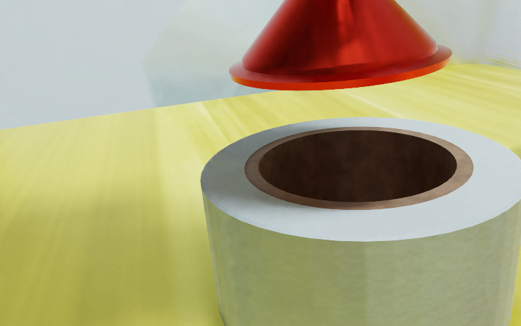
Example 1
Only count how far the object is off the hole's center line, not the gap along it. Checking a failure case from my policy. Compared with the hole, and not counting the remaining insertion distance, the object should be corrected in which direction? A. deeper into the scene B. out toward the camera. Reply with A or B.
A

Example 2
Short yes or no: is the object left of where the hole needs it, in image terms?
Yes

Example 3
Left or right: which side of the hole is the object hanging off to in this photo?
left

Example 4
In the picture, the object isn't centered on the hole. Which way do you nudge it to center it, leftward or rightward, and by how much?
Rightward, 4.9 mm
